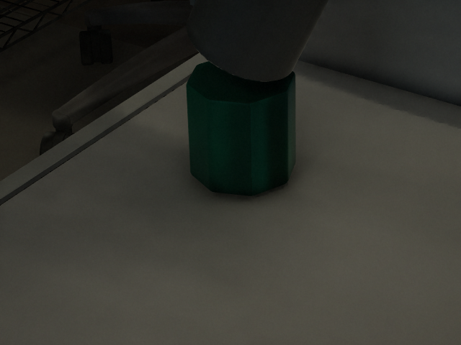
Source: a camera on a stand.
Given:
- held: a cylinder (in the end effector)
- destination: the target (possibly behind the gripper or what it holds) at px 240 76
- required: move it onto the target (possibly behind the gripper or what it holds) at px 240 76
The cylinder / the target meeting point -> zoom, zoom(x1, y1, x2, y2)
zoom(120, 0, 310, 190)
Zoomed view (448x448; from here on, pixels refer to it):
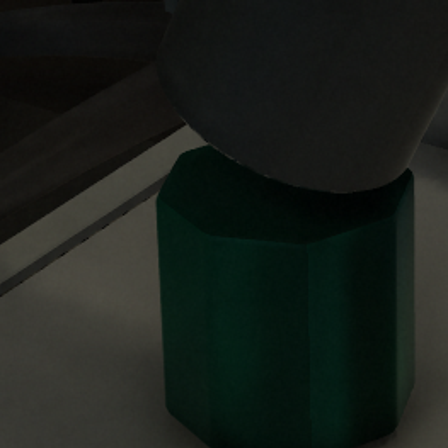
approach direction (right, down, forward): [0.03, 0.86, 0.52]

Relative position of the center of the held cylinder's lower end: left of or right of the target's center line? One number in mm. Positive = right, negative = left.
0

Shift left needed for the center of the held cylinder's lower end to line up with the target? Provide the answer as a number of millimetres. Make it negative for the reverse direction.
0
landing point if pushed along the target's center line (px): [285, 181]
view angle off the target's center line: 62.7 degrees
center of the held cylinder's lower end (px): [283, 107]

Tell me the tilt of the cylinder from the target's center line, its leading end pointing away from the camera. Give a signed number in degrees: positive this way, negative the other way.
8.3

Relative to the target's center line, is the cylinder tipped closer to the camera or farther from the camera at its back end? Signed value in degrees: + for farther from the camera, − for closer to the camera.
-8.3

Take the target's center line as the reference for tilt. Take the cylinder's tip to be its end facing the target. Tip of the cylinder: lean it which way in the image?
Right
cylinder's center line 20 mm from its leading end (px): [331, 5]
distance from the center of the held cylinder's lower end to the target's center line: 0 mm
